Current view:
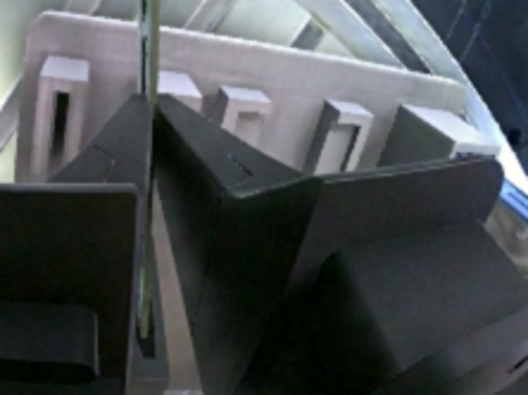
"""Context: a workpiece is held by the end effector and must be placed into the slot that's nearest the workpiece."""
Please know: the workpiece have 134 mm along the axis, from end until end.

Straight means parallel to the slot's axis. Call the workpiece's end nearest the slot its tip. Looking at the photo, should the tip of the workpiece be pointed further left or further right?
It should be pointed further left.

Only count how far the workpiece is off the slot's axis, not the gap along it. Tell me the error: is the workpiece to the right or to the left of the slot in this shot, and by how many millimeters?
To the left, 2.8 millimeters

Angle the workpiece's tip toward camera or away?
away

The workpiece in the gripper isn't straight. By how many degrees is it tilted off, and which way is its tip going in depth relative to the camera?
2°, tip toward the camera

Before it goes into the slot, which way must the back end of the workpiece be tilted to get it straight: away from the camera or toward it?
The back end must be tilted 2° toward the camera.
